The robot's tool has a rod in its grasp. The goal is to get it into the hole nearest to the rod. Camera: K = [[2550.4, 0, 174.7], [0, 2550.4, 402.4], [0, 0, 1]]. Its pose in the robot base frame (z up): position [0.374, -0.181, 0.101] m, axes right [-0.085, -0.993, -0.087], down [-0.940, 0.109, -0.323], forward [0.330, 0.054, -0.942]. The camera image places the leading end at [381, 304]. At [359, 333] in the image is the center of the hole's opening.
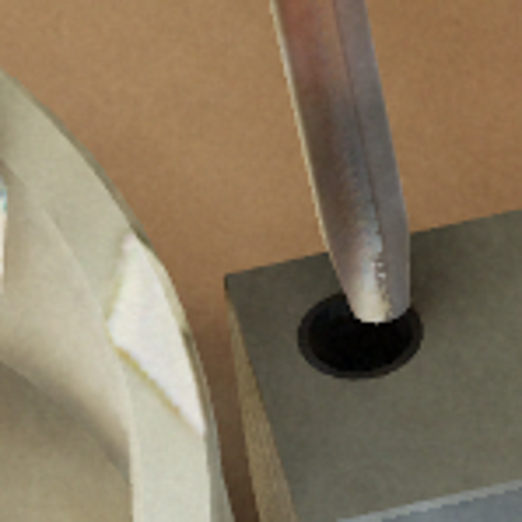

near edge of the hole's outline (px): [362, 372]
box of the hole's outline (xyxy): [307, 296, 412, 372]
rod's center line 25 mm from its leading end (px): [326, 45]
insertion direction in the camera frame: [0.11, 0.67, 0.73]
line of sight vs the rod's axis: 52 degrees
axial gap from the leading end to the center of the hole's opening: 2.4 mm
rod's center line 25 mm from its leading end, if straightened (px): [362, 66]

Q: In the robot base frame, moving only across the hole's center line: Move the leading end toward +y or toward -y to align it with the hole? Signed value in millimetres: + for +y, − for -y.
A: 1.9

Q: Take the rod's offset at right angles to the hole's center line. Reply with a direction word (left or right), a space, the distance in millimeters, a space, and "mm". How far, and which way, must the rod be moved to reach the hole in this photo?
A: left 1.9 mm

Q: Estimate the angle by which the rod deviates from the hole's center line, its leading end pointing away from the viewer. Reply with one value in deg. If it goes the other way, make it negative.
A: -7

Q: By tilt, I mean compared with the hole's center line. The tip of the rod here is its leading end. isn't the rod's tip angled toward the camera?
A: yes

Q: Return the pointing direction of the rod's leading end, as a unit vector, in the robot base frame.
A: [-0.52, -0.10, -0.85]

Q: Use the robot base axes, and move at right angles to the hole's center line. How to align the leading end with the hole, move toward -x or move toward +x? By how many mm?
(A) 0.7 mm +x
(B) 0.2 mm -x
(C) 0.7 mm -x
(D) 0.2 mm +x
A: C

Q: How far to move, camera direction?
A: 0.9 mm toward the camera.

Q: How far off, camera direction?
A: 0.9 mm too far from the camera.

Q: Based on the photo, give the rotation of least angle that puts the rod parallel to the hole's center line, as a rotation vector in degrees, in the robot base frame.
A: [5, -8, -2]
